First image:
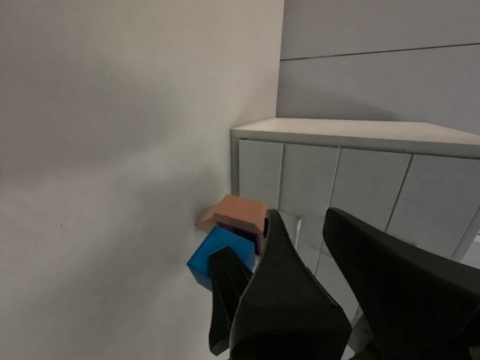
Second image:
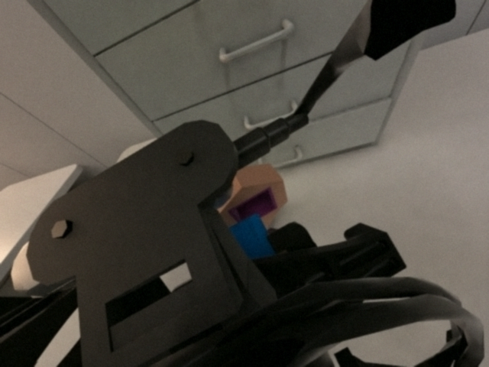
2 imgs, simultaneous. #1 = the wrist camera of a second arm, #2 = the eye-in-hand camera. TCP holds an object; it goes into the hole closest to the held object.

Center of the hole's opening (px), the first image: (239, 240)
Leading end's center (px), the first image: (236, 244)
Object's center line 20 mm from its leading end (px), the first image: (226, 260)
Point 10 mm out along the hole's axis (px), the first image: (236, 246)
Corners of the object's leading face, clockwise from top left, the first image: (214, 224), (254, 242), (255, 264), (221, 246)
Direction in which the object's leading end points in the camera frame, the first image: [0.49, -0.61, 0.62]
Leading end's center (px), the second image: (241, 229)
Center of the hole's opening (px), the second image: (255, 209)
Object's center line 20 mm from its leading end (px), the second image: (249, 246)
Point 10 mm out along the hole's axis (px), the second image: (258, 215)
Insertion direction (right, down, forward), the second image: [-0.39, -0.67, 0.64]
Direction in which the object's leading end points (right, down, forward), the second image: [-0.40, -0.72, 0.57]
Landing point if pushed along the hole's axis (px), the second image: (235, 216)
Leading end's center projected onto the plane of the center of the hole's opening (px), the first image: (242, 230)
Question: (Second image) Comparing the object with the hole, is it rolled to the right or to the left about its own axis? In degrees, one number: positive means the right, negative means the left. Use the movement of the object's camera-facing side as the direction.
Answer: 5
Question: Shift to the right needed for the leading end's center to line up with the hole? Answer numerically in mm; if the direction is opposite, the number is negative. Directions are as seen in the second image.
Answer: 25.5
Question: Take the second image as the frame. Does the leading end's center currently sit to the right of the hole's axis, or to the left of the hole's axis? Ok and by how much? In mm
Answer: Left, 25.5 mm
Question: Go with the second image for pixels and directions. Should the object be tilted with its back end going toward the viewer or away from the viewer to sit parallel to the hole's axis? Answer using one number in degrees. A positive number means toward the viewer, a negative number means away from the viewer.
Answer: 5
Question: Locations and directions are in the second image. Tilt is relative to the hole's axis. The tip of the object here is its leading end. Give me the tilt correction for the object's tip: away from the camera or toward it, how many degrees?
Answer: Away from the camera, 5°
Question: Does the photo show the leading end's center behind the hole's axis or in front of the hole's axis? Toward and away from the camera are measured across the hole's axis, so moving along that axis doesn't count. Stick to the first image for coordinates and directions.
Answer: In front
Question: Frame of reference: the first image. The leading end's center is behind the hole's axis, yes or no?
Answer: No
